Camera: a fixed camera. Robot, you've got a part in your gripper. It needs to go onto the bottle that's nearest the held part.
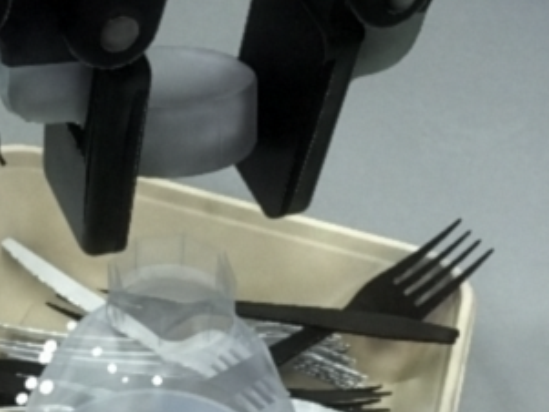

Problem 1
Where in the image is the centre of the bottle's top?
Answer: (174, 272)
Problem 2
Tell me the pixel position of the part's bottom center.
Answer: (167, 144)
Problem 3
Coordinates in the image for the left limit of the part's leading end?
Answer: (78, 145)
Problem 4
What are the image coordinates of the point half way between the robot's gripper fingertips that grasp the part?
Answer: (177, 194)
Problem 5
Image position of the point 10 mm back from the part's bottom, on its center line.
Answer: (164, 84)
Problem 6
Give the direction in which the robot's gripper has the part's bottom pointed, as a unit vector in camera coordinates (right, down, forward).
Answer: [0.00, 0.80, 0.60]
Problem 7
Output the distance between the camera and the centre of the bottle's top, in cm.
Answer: 20.2 cm
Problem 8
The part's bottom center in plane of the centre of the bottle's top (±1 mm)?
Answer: no
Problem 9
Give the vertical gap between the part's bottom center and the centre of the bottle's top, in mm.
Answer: 27.9 mm
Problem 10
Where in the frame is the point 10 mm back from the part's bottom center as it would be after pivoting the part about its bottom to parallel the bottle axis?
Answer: (171, 91)
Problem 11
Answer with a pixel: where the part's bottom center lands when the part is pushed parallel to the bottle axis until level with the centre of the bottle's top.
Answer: (160, 272)
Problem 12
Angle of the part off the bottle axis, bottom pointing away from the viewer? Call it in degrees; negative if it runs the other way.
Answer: -12
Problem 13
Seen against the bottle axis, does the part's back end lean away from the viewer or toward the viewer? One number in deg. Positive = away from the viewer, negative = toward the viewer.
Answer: 12
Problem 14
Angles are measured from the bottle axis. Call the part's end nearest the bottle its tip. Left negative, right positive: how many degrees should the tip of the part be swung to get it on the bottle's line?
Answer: -6°
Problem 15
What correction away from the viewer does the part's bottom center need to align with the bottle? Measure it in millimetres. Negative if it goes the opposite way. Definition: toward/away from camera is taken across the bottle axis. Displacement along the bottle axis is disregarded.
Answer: 0.3
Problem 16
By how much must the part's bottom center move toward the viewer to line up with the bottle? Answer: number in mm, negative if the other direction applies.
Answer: -0.3
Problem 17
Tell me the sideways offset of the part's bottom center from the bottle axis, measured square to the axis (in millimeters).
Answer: 2.6 mm
